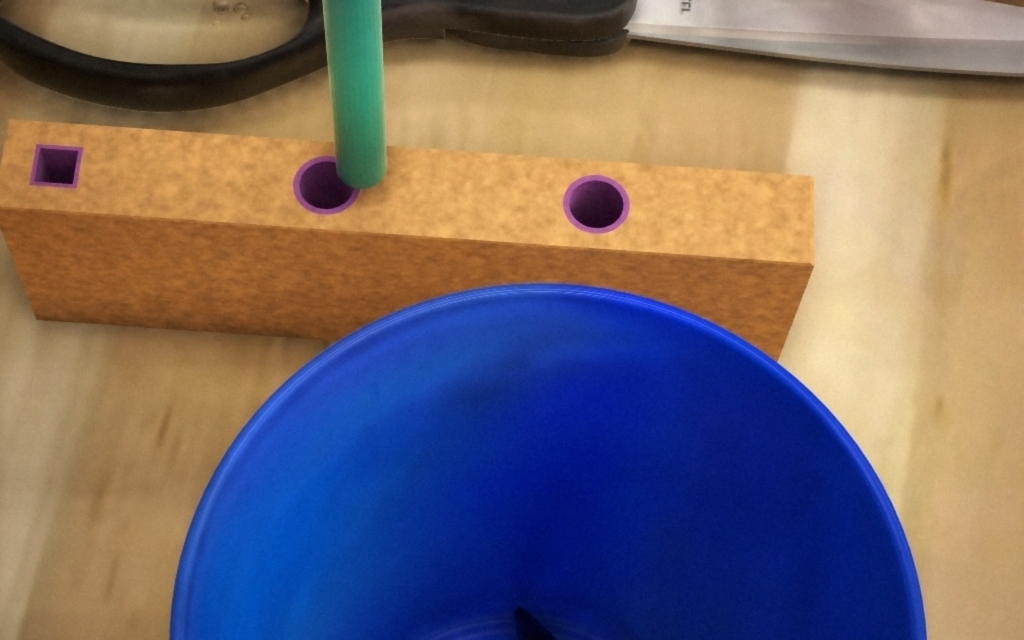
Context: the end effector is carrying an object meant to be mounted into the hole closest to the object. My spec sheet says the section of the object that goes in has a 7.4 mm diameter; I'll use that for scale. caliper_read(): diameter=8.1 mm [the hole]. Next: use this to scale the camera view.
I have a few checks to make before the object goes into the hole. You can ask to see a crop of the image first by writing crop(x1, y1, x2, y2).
crop(260, 50, 480, 270)
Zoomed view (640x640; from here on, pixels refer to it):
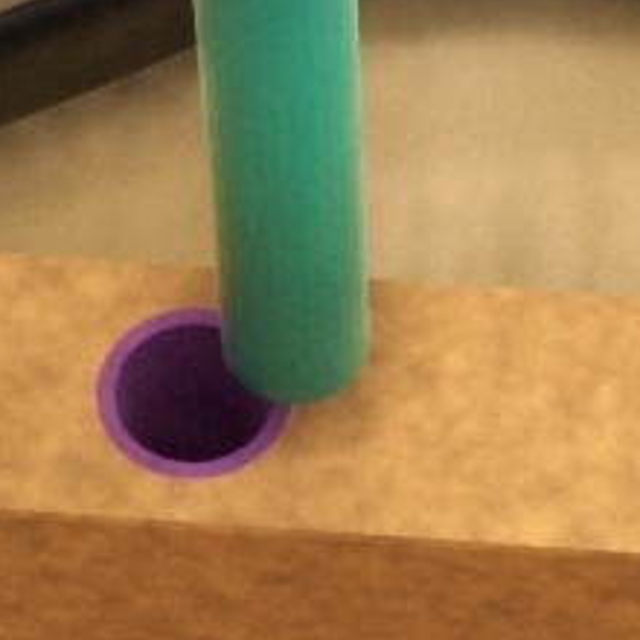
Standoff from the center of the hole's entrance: 0.27 cm
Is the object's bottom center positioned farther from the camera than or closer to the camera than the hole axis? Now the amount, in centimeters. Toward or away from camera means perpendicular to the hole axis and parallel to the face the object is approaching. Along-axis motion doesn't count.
Farther, 0.03 cm
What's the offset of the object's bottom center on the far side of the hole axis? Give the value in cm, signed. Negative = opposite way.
+0.03
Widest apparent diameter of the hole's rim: 160 px
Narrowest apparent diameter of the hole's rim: 138 px
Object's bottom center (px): [296, 355]
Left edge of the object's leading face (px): [224, 359]
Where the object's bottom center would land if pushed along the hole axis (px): [297, 380]
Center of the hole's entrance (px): [194, 393]
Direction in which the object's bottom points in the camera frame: [-0.04, 0.41, 0.91]
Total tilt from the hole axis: 0 deg
